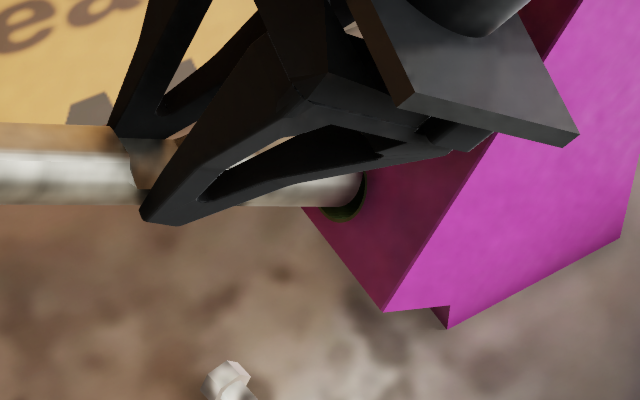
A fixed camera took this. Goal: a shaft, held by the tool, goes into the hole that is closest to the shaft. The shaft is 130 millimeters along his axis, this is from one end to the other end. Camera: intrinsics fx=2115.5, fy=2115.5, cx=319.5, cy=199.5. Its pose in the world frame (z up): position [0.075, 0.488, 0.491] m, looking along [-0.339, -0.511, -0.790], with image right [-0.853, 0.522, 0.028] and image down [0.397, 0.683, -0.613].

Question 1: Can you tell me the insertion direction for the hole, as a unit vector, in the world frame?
[-0.87, 0.00, -0.50]
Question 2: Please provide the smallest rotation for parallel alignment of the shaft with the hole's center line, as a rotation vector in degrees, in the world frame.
[-2, 1, 3]
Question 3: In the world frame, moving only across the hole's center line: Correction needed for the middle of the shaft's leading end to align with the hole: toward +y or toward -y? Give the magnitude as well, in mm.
0 mm
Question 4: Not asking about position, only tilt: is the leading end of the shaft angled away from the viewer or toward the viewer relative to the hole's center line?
Toward
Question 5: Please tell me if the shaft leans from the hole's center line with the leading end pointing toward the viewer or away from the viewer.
Toward
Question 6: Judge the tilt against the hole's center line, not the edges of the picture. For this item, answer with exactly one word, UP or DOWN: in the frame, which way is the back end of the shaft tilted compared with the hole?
UP
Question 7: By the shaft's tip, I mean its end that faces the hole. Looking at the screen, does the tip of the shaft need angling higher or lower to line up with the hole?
Higher
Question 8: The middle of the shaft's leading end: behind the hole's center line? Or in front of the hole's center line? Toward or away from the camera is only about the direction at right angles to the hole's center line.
In front
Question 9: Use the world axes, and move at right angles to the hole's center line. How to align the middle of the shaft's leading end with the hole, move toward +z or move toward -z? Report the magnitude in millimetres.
4 mm -z
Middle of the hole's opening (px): (338, 182)
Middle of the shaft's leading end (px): (342, 170)
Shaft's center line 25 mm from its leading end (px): (273, 169)
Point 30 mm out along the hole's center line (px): (258, 186)
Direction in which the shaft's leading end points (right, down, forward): [0.75, 0.01, 0.66]
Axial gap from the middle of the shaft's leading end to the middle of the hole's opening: 1 mm
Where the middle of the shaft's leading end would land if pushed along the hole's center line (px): (345, 170)
